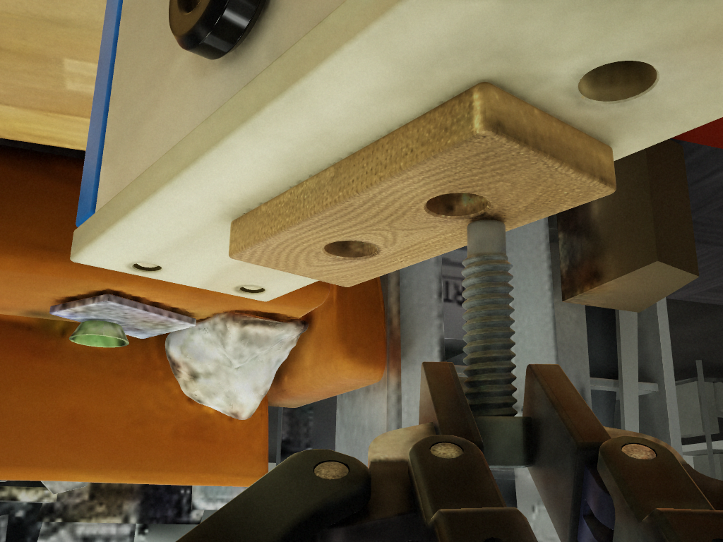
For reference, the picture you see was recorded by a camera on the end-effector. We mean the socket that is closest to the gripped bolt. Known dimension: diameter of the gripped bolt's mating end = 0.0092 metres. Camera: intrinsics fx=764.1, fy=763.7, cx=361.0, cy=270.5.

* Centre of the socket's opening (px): x=457, y=206
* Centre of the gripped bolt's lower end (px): x=486, y=223
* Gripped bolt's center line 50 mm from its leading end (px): x=491, y=454
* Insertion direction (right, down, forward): [0.01, -0.95, 0.31]
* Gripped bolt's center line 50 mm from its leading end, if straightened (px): x=495, y=454
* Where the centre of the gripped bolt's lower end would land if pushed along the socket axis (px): x=485, y=220

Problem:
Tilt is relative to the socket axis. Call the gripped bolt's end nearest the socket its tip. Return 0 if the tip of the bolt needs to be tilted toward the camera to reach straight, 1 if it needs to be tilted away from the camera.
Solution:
1

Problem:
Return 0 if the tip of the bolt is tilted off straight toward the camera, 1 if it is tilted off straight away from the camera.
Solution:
0

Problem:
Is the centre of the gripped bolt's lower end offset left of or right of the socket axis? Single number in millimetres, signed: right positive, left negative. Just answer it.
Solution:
6.1

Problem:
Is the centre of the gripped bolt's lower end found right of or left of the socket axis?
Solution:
Right

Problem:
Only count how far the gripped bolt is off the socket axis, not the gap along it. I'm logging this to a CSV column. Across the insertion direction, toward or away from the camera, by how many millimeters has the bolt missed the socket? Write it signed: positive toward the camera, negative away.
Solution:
-8.9

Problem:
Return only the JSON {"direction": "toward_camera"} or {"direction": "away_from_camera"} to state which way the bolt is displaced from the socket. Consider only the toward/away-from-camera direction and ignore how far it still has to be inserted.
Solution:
{"direction": "away_from_camera"}
